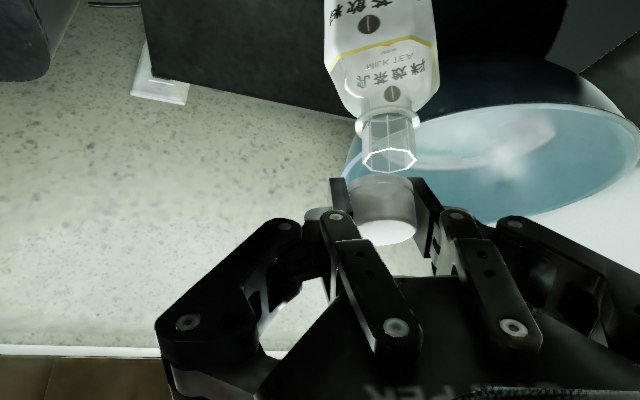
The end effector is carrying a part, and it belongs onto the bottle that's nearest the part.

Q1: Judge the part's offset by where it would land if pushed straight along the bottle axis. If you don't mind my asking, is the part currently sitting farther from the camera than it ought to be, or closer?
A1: closer
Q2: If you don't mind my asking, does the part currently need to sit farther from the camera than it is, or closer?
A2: farther
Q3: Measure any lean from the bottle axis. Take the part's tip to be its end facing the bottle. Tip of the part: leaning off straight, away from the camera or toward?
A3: Away
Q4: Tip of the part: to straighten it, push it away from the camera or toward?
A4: Toward
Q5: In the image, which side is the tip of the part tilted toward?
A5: Left
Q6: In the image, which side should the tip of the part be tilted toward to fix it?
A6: Right
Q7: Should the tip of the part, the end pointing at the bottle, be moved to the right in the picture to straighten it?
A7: Yes
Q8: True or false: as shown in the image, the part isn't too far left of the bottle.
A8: False
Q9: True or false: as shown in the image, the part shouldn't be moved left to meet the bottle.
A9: True
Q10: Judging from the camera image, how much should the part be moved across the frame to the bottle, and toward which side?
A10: 6 mm toward the right
